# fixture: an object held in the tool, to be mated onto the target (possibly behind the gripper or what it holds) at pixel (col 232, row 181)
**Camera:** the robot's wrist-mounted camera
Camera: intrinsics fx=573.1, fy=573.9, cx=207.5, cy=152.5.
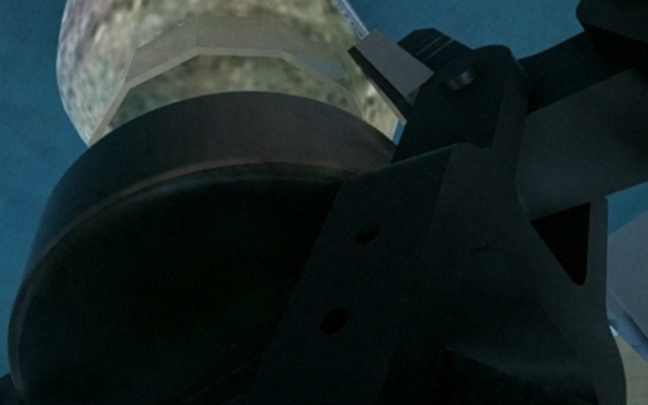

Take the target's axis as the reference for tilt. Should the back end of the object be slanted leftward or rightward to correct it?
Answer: It should be slanted leftward.
